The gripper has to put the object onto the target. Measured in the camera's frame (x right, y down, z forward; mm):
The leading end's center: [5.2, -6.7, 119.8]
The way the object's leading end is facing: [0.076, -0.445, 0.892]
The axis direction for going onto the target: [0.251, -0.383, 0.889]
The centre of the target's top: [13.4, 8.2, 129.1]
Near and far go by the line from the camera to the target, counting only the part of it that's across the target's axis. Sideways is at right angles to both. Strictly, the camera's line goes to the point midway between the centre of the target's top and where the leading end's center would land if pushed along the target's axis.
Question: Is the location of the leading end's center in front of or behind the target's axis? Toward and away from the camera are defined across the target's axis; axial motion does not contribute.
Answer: in front
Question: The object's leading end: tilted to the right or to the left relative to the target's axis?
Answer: left
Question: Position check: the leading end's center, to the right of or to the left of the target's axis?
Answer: left
